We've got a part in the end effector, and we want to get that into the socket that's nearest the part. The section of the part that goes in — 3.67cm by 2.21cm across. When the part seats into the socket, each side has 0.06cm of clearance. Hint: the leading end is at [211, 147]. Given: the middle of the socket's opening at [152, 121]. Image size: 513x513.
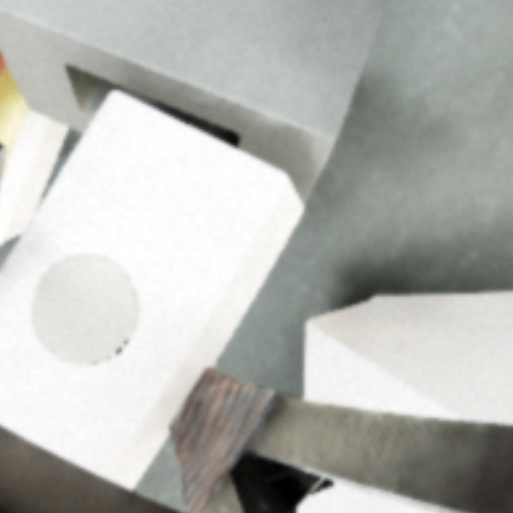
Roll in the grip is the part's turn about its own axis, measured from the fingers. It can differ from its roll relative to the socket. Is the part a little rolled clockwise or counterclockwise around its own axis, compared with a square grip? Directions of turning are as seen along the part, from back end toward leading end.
counterclockwise
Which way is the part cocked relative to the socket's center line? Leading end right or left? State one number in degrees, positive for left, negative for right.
-4
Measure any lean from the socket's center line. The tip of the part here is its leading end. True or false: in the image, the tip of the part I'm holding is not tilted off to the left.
True
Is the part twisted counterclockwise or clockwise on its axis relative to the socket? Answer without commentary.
counterclockwise
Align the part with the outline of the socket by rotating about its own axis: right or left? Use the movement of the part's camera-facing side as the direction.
right
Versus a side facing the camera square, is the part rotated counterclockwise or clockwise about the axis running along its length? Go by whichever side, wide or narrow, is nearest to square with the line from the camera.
counterclockwise
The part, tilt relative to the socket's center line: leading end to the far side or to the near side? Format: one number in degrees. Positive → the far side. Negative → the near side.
-11
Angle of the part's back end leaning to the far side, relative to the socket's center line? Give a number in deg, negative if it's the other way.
+11
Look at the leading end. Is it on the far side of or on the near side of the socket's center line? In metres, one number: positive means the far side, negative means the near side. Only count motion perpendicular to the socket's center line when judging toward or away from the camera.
-0.0174
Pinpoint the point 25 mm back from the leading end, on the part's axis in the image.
[140, 267]
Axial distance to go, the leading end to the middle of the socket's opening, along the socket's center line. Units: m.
0.0057 m
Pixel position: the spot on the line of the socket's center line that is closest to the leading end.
[140, 145]
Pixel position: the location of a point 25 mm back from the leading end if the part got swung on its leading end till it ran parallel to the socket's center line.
[151, 271]
